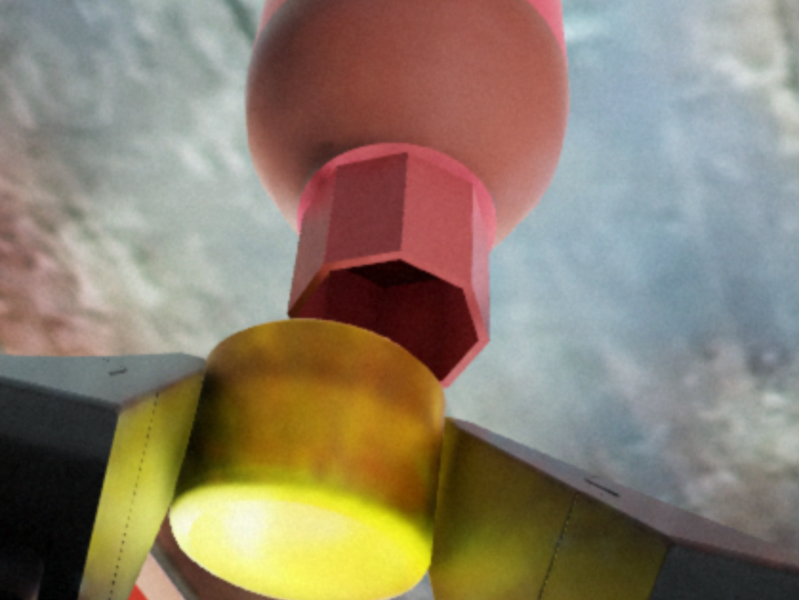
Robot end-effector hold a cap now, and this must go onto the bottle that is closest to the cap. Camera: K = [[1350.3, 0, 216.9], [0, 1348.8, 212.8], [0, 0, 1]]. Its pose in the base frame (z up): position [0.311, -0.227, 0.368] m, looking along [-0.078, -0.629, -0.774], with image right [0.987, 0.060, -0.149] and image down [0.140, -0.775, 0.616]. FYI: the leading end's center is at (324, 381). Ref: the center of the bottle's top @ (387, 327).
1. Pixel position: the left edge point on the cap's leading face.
(209, 364)
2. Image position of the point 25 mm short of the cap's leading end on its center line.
(297, 544)
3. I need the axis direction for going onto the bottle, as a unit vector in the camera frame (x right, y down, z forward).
[0.15, -0.62, 0.77]
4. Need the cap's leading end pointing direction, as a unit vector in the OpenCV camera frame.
[0.19, -0.76, 0.62]
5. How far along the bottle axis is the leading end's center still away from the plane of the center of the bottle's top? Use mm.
8 mm
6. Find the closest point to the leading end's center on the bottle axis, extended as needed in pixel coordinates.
(384, 367)
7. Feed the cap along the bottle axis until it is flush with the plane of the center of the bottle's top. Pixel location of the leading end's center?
(329, 342)
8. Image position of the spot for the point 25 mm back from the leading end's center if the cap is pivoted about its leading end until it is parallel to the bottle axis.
(307, 522)
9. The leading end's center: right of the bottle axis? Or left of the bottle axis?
Left
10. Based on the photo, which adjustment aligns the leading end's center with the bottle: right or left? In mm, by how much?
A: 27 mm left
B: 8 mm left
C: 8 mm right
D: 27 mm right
C
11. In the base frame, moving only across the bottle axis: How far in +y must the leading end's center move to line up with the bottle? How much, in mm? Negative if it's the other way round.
+5
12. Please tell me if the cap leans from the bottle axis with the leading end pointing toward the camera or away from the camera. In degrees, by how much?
Toward, 12°
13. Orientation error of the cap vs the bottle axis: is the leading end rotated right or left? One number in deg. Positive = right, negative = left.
+3
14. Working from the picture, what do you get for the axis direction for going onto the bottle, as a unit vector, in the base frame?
[0.00, 0.00, -1.00]
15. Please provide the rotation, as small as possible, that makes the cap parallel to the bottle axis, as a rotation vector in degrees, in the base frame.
[-12, 2, 0]
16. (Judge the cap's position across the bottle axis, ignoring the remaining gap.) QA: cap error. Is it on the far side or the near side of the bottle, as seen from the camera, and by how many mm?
Far side, 4 mm
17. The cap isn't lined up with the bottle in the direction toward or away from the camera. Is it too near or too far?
Too far
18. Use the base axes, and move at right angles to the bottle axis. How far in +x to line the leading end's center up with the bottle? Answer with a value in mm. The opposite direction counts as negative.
+8
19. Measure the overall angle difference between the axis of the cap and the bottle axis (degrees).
12°
